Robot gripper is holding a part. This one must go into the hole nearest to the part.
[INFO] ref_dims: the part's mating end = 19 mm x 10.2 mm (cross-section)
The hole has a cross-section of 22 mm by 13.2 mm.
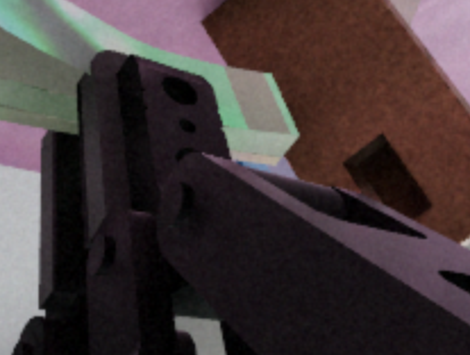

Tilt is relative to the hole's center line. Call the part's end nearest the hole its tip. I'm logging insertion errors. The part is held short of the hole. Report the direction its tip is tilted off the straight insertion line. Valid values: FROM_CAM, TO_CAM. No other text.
TO_CAM
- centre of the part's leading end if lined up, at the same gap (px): x=340, y=180
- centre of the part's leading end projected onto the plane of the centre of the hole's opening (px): x=328, y=132
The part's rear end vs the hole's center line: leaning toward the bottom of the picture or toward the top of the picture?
up
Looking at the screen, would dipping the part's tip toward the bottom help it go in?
No
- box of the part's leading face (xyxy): [248, 73, 300, 166]
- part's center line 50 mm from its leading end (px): x=52, y=65
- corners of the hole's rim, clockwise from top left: x=342, y=163, x=382, y=132, x=433, y=205, x=390, y=236
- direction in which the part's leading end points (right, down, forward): [0.75, 0.25, 0.61]
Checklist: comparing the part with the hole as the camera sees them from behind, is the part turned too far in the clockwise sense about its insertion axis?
No
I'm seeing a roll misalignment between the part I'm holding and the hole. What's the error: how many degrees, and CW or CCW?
2.9° CCW
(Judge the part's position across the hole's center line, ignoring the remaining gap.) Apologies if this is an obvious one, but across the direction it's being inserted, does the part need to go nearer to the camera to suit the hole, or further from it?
nearer
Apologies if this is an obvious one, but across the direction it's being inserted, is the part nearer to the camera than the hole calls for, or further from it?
further
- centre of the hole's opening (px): x=386, y=183
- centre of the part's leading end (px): x=273, y=118
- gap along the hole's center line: 36.0 mm
